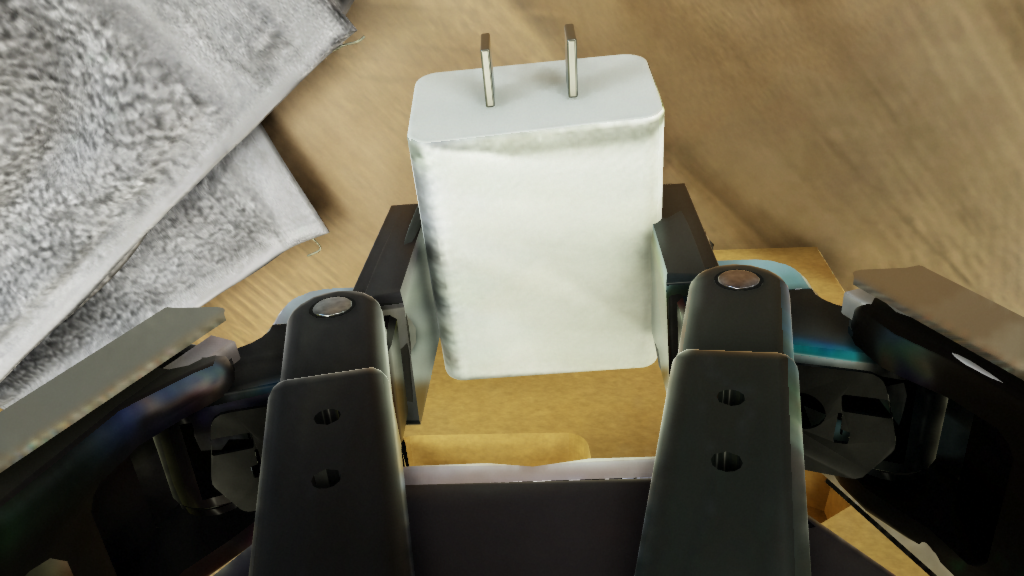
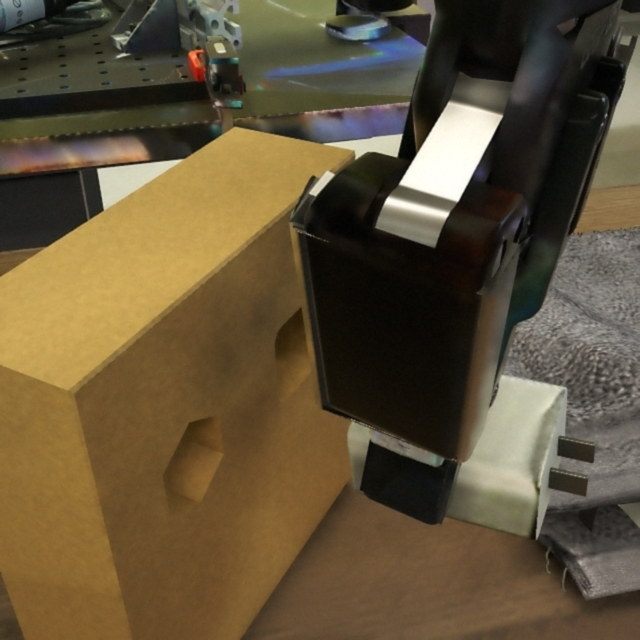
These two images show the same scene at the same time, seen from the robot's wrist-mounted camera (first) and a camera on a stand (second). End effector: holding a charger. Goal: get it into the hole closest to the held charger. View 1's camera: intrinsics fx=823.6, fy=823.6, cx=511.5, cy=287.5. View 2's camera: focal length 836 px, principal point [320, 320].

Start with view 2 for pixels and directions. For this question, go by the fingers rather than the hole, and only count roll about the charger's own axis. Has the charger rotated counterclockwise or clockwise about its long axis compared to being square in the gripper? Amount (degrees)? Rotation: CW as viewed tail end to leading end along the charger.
2 degrees counterclockwise
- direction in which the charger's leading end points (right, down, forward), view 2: [-0.91, -0.16, 0.39]
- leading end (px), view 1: [548, 333]
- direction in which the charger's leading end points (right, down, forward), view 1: [0.09, 0.78, 0.62]
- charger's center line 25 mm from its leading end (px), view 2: [461, 441]
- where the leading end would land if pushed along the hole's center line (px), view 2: [292, 394]
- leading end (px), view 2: [372, 421]
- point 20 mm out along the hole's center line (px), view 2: [375, 354]

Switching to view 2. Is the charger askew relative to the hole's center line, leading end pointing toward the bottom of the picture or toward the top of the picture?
down

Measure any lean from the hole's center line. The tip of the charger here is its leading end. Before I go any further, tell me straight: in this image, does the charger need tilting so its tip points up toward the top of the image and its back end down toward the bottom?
Yes
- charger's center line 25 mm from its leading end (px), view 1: [539, 222]
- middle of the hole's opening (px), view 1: [491, 481]
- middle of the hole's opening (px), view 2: [311, 334]
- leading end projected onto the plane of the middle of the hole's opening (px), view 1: [549, 430]

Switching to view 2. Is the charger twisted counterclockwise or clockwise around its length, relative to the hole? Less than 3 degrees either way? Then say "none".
none
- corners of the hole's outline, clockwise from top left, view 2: [343, 263], [342, 335], [278, 411], [274, 334]
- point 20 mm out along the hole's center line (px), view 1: [486, 401]

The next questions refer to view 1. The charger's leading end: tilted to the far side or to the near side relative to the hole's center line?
far side

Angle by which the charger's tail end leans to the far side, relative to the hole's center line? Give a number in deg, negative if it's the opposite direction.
-5

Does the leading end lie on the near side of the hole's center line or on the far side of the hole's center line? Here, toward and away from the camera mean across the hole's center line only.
far side
